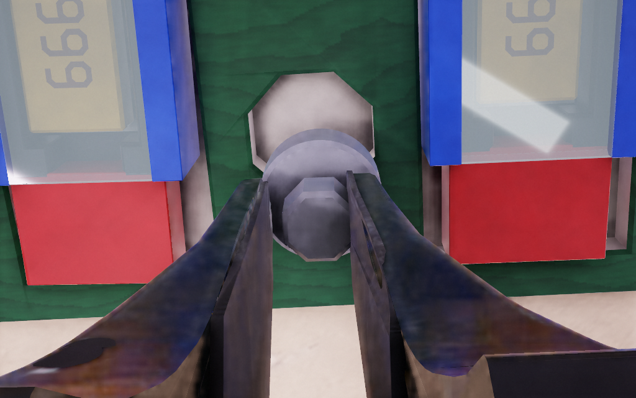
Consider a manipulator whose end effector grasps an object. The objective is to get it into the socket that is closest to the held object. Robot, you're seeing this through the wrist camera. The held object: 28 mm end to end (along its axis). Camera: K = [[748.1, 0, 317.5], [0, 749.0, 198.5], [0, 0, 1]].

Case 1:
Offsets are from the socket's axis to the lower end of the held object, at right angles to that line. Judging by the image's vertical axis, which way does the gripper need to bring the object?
Up
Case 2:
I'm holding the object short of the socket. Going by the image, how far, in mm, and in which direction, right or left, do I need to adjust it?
3 mm, left
